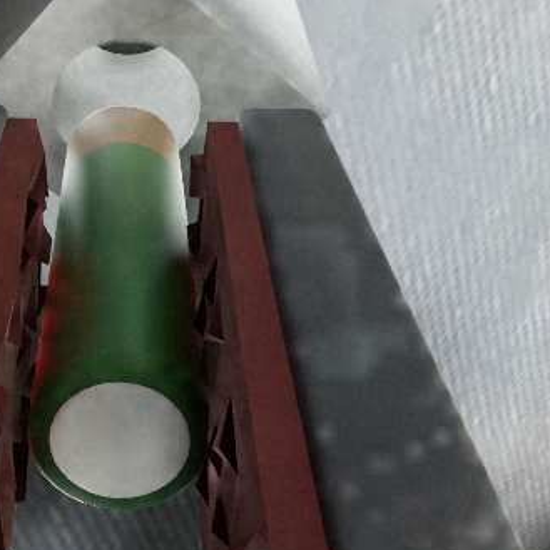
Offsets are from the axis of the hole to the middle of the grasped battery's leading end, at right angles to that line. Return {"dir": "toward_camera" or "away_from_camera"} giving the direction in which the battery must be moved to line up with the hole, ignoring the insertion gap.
{"dir": "toward_camera"}
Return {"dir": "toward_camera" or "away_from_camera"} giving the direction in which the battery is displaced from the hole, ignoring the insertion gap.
{"dir": "away_from_camera"}
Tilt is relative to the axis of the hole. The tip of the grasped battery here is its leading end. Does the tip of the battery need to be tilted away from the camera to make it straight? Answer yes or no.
no
